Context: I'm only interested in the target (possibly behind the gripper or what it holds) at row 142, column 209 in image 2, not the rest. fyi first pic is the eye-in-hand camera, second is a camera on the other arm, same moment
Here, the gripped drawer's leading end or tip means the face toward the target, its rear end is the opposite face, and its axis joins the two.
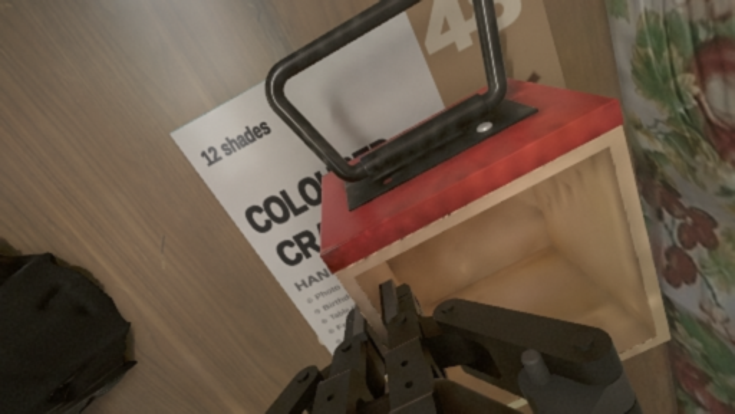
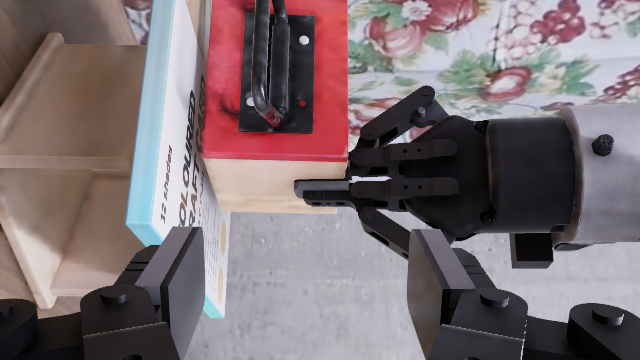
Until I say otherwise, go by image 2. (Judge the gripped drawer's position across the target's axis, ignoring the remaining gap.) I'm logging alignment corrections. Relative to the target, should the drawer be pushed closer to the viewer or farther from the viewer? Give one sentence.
It should be pushed farther from the viewer.

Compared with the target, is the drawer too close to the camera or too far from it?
Too close

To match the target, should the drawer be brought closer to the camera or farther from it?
Farther

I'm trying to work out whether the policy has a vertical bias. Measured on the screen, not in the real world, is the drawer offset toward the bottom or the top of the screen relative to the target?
Top
